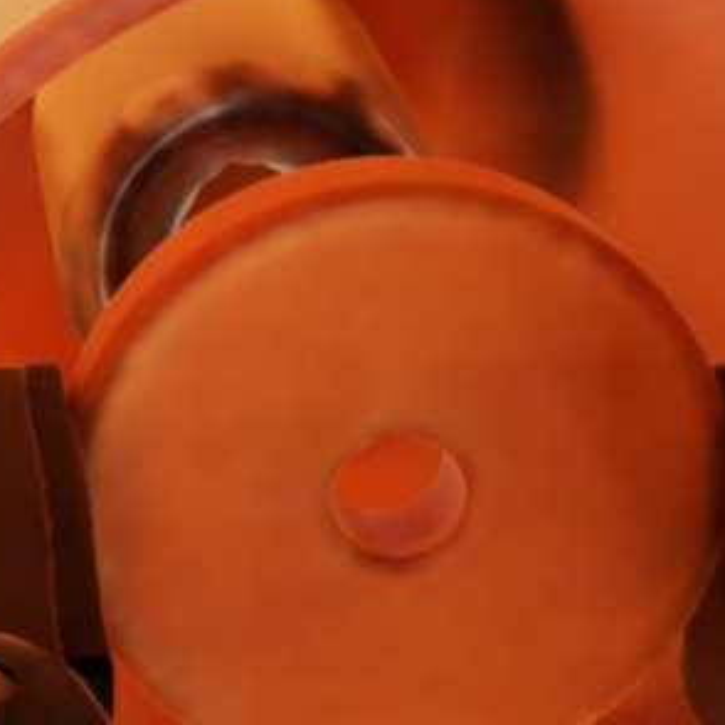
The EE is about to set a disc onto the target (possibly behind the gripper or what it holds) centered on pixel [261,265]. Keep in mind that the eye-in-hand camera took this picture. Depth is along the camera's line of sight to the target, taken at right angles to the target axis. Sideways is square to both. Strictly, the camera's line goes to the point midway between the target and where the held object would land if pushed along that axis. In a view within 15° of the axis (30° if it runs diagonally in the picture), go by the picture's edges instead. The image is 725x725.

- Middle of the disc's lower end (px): [377, 447]
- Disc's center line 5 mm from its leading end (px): [394, 482]
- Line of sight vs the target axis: 22°
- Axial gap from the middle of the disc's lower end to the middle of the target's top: 27.3 mm
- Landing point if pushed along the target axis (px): [303, 279]
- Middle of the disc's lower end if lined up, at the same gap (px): [328, 432]
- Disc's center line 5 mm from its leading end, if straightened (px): [393, 484]

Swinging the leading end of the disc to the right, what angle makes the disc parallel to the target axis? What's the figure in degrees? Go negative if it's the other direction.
+1

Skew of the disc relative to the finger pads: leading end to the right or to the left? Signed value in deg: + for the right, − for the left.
0

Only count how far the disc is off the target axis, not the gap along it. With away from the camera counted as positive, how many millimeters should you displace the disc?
-2.1 mm

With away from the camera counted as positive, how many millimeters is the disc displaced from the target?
2.1 mm
